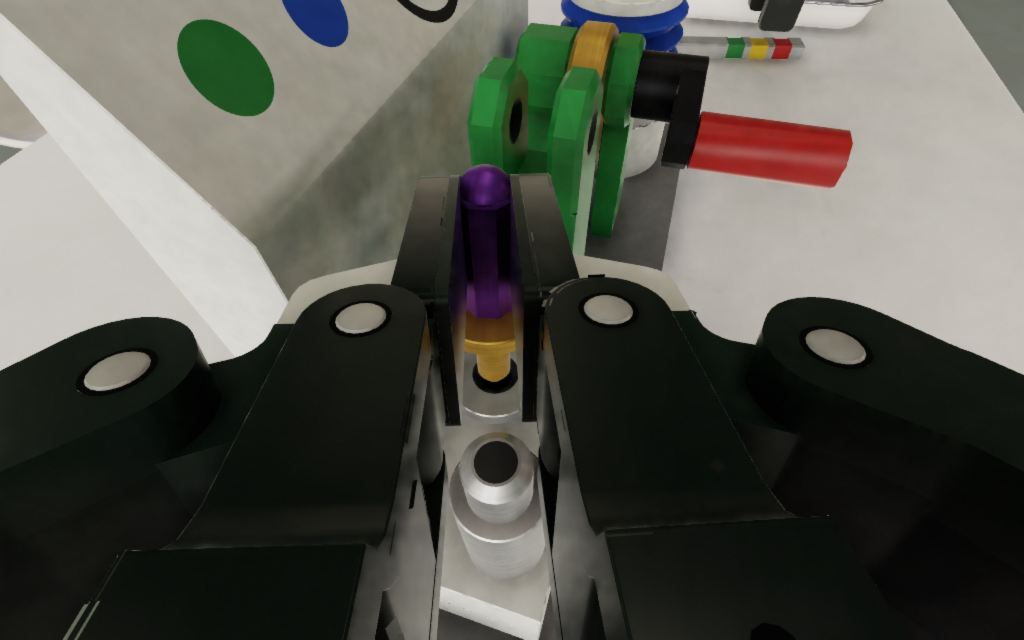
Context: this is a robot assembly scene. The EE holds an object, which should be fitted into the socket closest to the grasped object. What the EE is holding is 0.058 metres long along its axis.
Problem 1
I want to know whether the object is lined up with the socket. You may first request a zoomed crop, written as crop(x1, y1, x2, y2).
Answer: crop(430, 280, 620, 470)
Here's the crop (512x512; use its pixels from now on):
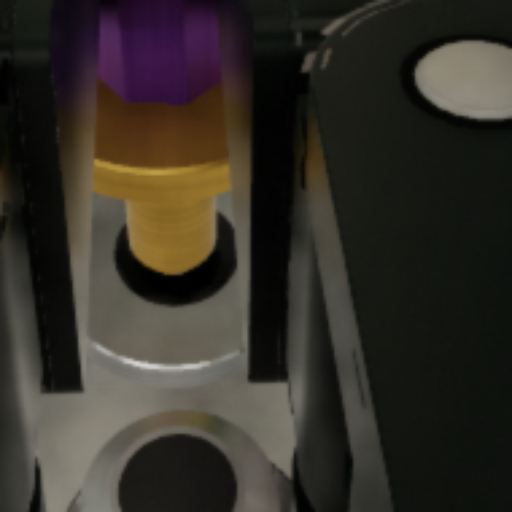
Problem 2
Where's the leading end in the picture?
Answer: (173, 254)
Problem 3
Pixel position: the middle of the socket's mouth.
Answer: (177, 251)
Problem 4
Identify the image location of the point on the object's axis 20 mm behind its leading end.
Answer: (166, 115)
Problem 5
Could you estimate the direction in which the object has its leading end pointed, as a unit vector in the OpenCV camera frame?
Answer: [0.00, 0.65, 0.76]
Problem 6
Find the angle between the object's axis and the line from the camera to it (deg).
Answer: 34
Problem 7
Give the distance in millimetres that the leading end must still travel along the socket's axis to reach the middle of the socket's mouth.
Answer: 8.2 mm
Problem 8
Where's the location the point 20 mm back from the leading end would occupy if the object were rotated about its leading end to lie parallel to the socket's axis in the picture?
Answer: (160, 123)
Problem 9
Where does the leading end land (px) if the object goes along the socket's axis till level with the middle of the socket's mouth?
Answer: (178, 298)
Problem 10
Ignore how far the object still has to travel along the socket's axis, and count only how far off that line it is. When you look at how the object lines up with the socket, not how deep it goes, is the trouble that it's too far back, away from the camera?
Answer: No
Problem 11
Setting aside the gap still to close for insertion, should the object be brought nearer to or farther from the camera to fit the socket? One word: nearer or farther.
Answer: farther
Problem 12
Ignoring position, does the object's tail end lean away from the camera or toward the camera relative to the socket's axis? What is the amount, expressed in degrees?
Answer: 2° away
